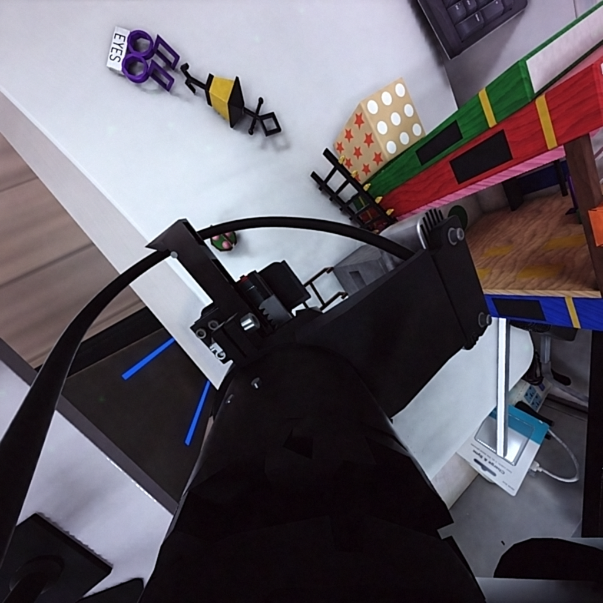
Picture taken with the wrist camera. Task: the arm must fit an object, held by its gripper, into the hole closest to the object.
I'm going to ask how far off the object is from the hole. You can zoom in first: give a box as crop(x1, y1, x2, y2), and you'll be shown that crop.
crop(270, 170, 410, 310)
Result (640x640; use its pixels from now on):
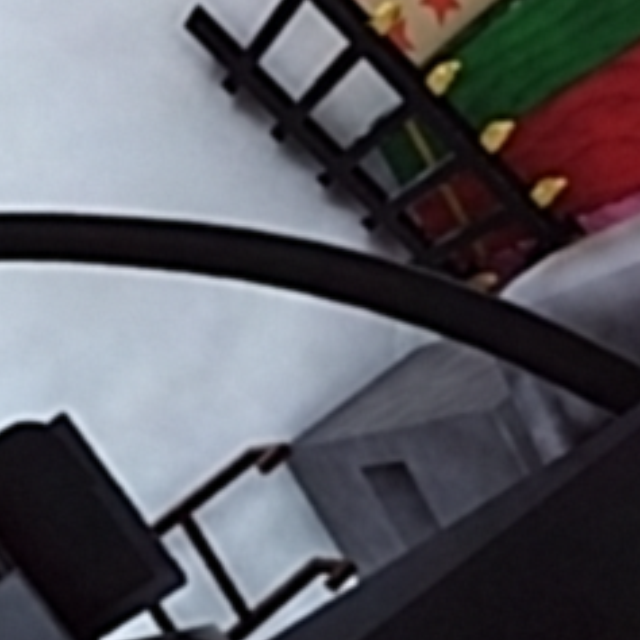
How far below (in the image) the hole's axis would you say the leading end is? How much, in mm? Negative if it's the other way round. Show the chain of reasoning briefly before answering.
Leading end at (304, 507), hole at (418, 530)
Gap along the axis ≈ 19.6 mm
Pushed straight in, it lands at (368, 458)
Its miss has a component of 87.7 px toward the top of the picture
Scale that way ≈ 4.39 px/mm
Offset = 87.7 / 4.39 = 20.0 mm
So: -20.0
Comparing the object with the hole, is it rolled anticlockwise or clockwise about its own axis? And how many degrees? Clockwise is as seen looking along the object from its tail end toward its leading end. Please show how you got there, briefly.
Across its leading end, its midline runs from (268, 443) to (338, 568)
Matched to the hole, that would run from (264, 443) to (342, 568)
So it's rolled about 5° clockwise
So: clockwise, 5°
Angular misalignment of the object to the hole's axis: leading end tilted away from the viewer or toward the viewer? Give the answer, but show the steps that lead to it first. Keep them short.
If it were straight, the object would be seen about 67° from end-on
It's seen about 63° from end-on
Its tail end leans 67 - 63 = 4° toward the viewer, so its leading end points away from the viewer
So: away
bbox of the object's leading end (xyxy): [250, 440, 359, 570]
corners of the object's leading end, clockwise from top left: (250, 445), (287, 440), (359, 570), (319, 566)
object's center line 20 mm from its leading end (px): (239, 560)
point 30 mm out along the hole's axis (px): (321, 608)
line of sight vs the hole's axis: 63°
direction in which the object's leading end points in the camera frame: [0.75, -0.61, 0.26]
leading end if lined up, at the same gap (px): (356, 580)
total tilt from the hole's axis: 5°
